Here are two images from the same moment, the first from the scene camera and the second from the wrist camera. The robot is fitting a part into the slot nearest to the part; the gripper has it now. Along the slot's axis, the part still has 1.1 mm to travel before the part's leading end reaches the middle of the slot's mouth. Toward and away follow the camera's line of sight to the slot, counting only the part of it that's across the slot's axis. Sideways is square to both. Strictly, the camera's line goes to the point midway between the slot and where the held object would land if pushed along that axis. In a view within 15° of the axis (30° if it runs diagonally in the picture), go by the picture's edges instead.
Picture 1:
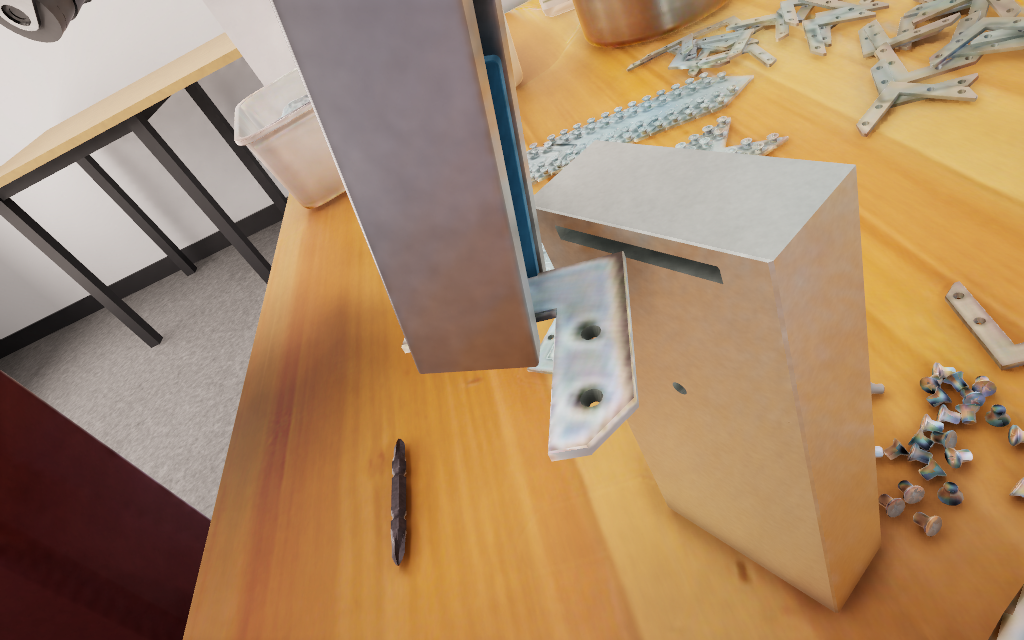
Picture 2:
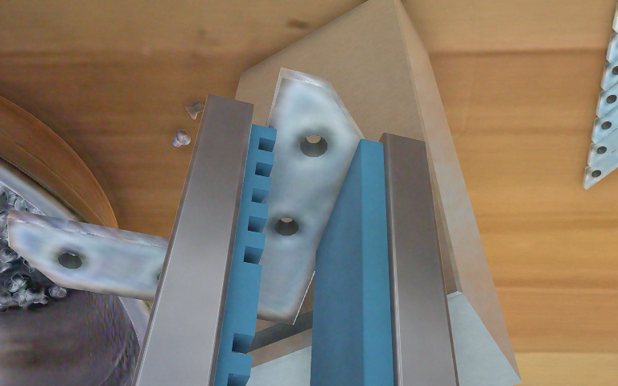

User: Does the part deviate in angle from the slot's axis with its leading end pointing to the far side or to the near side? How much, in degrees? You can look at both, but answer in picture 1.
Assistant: 1° to the far side
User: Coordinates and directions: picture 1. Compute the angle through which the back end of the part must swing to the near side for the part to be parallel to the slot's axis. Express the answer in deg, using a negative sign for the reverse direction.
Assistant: -1
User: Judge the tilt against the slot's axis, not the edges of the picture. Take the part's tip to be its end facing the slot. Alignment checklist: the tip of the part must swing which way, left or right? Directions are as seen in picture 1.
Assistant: left
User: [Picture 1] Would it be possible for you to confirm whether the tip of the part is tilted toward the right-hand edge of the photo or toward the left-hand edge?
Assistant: It is tilted toward the right-hand edge.
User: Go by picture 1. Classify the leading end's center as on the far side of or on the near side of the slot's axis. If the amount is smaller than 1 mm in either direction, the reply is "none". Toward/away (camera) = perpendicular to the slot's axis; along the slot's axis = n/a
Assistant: none
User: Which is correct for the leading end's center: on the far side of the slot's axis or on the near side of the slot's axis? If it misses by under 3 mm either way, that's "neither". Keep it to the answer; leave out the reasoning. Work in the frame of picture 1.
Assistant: neither
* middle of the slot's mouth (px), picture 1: (628, 251)
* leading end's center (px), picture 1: (624, 254)
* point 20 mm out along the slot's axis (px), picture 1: (560, 320)
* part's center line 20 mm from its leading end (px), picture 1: (551, 318)
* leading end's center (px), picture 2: (293, 321)
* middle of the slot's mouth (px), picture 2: (296, 325)
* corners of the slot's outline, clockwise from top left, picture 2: (202, 353), (403, 273), (406, 291), (198, 371)
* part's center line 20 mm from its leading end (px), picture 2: (225, 248)
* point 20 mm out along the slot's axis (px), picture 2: (226, 249)
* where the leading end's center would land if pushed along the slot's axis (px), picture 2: (297, 324)
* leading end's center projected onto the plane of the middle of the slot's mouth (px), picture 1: (628, 250)
